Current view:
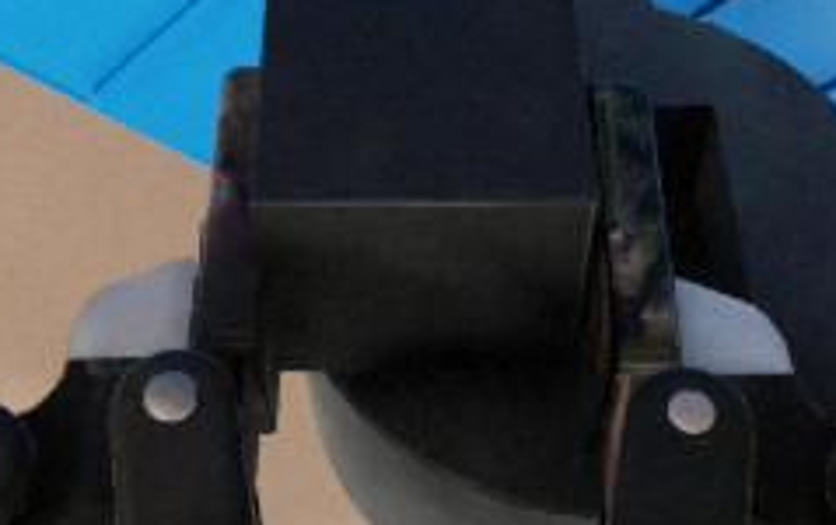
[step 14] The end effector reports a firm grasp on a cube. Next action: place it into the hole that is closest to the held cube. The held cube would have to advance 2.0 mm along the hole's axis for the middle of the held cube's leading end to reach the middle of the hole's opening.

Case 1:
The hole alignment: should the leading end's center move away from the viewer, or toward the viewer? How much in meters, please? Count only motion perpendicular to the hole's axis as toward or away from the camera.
Away, 0.007 m
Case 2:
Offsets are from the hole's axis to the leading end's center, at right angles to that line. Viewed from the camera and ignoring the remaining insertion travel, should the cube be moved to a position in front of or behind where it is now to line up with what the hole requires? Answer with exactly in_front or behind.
behind
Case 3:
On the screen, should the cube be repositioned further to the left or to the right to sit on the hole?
It should be repositioned further to the right.
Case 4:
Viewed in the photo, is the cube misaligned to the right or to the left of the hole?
Left
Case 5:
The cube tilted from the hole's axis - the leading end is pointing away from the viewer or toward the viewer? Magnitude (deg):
0°
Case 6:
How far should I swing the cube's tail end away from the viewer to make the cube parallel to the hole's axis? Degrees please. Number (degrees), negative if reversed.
0
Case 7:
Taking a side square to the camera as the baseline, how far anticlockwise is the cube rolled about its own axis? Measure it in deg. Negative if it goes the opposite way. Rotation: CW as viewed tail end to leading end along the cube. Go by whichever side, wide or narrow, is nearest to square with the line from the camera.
1
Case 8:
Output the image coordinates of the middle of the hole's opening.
[591, 219]
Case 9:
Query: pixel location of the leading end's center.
[421, 249]
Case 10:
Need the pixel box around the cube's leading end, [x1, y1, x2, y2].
[276, 140, 569, 374]
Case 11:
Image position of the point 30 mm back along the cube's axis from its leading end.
[420, 100]
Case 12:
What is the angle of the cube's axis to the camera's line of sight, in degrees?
33°
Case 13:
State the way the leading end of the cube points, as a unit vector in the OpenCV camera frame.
[0.01, 0.63, 0.78]
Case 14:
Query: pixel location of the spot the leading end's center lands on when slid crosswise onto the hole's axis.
[592, 211]
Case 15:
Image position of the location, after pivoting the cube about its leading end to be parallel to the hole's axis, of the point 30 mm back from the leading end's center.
[413, 101]
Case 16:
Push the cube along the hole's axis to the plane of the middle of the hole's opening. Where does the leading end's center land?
[421, 258]
